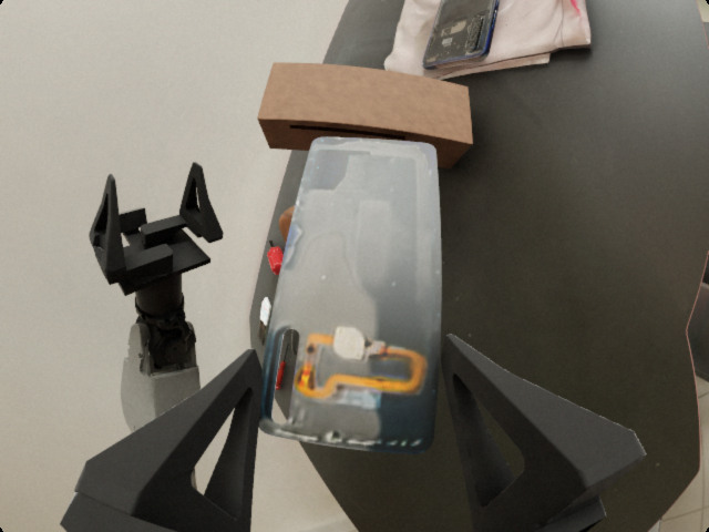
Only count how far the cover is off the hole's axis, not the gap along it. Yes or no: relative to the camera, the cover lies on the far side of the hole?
No
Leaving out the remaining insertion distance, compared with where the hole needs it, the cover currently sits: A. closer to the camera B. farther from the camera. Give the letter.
A
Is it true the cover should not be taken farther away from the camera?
No
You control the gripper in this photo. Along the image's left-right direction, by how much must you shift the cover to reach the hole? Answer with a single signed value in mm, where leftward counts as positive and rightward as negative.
+16 mm
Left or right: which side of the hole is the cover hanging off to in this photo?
right
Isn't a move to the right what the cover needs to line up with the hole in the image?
No
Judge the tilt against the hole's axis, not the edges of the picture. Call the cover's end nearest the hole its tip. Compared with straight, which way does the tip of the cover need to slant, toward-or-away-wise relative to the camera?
Toward the camera
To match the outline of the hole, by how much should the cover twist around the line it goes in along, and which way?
Clockwise, 7°.
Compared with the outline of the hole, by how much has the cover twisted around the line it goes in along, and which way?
Anticlockwise, 7°.
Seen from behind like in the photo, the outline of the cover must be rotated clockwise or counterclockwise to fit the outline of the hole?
clockwise
